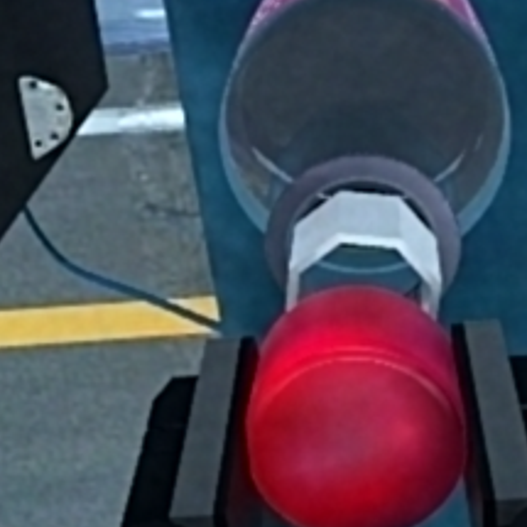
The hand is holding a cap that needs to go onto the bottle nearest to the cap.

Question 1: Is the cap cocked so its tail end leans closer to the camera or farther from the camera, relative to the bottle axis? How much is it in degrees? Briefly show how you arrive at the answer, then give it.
If it were straight, the cap would be seen about 32° from end-on
It's seen about 27° from end-on
Its tail end leans 32 - 27 = 5° closer to the camera, so its leading end points farther from the camera
Final answer: 5° closer

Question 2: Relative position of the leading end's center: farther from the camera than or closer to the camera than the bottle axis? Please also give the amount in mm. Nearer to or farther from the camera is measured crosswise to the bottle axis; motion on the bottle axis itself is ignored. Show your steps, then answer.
Leading end at [357, 380], bottle at [361, 304]
Gap along the axis ≈ 6.9 mm
Pushed straight on, it lands at [358, 355]
Its miss has a component of 51.5 px farther from the camera
Scale that way ≈ 5.77 px/mm
Offset = 51.5 / 5.77 = 8.9 mm
Final answer: 8.9 mm farther
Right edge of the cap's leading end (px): [459, 383]
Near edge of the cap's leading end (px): [359, 286]
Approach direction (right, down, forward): [0.05, -0.35, 0.94]
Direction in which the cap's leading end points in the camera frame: [0.05, -0.26, 0.96]
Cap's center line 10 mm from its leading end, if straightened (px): [357, 419]
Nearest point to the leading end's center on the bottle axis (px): [361, 327]
